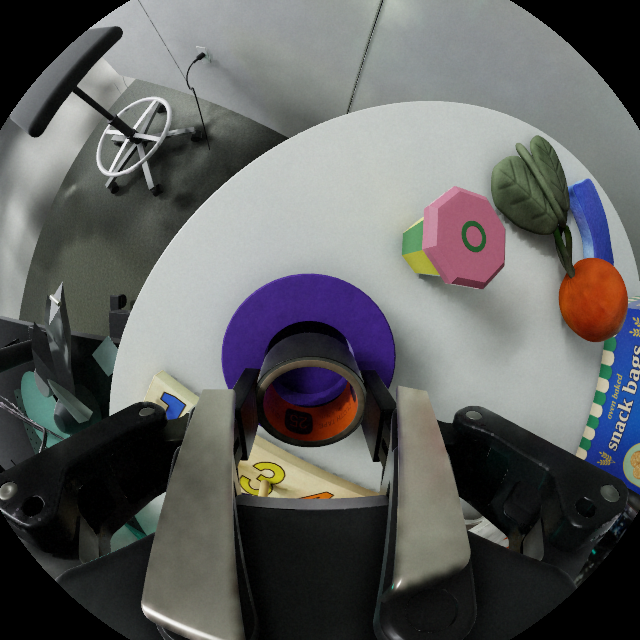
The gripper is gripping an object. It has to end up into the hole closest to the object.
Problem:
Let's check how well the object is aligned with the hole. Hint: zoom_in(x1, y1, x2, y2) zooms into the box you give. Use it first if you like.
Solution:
zoom_in(240, 280, 430, 470)
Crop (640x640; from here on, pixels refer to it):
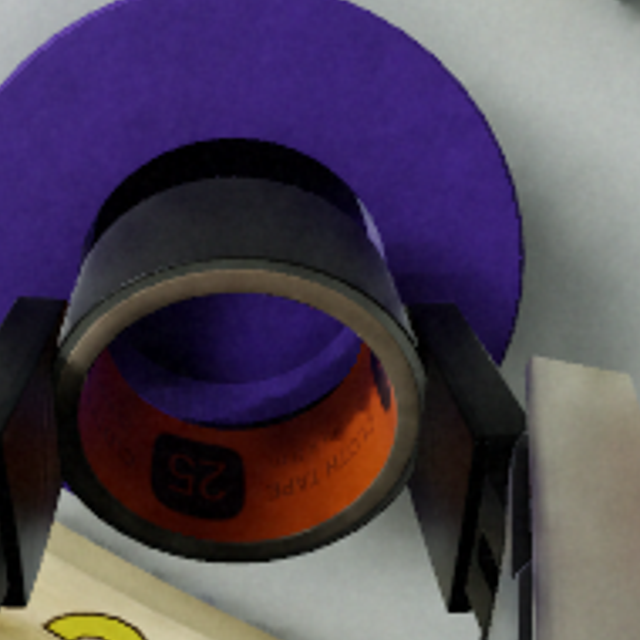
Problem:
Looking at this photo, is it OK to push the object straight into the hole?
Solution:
Not yet. Tilt the object's tail end 8.4° toward the viewer, pivoting on its leading end. Move the object 2 mm toward the viewer. Then push it straight in.
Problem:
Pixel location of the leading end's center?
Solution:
[234, 325]
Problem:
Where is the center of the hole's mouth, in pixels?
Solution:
[232, 288]
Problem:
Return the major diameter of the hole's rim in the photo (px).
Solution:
308 px
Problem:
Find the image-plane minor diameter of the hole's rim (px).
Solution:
283 px
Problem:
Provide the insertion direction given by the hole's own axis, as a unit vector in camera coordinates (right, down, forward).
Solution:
[-0.06, -0.14, 0.99]
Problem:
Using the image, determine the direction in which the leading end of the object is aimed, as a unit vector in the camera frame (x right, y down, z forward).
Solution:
[-0.04, -0.29, 0.96]
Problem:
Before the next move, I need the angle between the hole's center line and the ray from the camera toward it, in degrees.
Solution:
18.4°
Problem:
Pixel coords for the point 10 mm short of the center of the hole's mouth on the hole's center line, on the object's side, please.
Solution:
[233, 310]
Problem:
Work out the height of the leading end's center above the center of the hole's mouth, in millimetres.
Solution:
10 mm
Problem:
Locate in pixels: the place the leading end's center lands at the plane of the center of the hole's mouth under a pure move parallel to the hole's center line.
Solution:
[233, 302]
